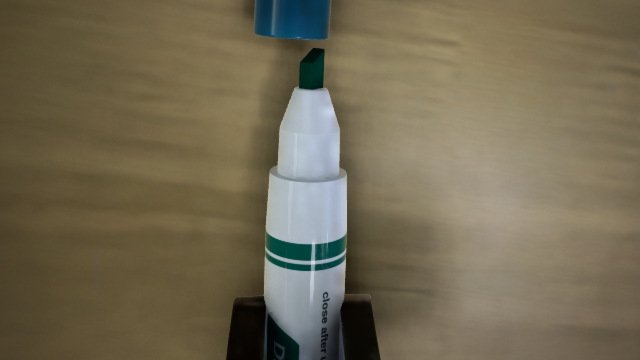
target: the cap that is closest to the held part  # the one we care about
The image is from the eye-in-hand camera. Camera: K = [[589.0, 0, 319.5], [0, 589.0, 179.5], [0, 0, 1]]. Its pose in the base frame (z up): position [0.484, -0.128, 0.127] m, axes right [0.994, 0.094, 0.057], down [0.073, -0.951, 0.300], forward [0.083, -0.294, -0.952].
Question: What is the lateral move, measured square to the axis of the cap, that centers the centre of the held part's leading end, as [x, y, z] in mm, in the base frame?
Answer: [-4.6, -0.1, -2.0]

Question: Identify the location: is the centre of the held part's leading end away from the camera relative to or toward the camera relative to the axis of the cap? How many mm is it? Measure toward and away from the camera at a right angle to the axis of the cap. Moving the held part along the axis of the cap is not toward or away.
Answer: Can't tell exactly from this view: somewhere between 9.0 mm toward and 5.0 mm away. I'd look again from closer, or from another side.

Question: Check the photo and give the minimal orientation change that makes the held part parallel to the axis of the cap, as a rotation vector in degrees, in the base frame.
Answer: [0, 0, -2]

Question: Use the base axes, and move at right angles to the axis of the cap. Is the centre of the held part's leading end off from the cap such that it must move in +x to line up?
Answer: no

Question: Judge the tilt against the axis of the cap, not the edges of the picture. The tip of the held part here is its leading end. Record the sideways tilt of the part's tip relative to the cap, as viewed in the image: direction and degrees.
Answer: Left, 2°

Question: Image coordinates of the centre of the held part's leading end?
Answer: [314, 48]

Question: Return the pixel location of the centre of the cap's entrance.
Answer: [291, 36]

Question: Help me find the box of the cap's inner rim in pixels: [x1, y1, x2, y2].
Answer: [258, 33, 324, 39]

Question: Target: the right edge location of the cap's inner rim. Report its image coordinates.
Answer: [324, 39]

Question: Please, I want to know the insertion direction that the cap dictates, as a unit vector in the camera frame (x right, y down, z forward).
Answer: [0.07, -0.96, -0.28]

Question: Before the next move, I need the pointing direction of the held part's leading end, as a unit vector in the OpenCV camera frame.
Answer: [0.04, -0.96, -0.28]

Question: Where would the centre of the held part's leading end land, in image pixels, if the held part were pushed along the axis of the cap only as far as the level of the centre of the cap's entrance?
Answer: [315, 38]
